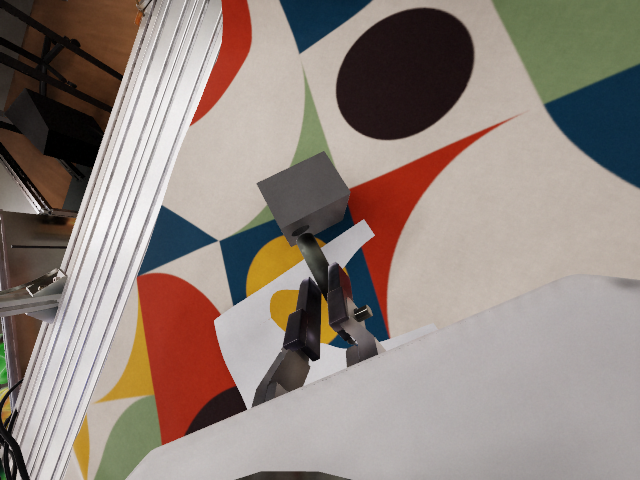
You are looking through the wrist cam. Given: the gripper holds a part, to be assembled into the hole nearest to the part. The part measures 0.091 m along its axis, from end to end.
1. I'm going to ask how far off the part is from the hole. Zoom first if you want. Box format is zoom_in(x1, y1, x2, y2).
zoom_in(260, 200, 360, 300)
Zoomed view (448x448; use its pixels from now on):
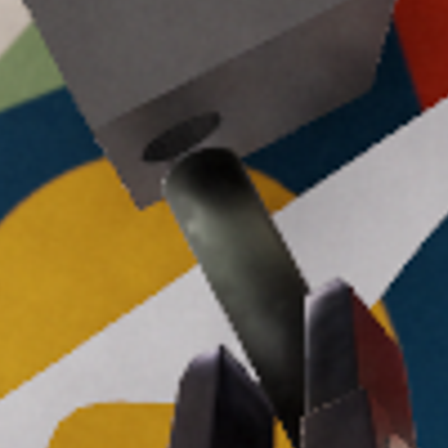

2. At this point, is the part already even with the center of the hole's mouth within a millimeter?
No

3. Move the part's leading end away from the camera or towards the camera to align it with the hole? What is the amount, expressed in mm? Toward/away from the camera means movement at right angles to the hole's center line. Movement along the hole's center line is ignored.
Unclear from this view: probably between 0 mm and 12 mm away. A closer look or another angle would help.

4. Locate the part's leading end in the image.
[190, 155]

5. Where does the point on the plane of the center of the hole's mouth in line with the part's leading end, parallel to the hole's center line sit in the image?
[179, 136]

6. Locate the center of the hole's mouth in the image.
[181, 138]

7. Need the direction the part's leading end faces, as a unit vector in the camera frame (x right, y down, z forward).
[-0.47, -0.86, 0.20]

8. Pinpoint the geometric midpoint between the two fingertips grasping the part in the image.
[293, 352]

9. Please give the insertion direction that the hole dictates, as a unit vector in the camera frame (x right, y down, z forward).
[-0.48, -0.85, 0.22]

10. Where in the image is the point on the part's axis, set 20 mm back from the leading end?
[241, 252]

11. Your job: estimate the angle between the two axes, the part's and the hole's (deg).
2
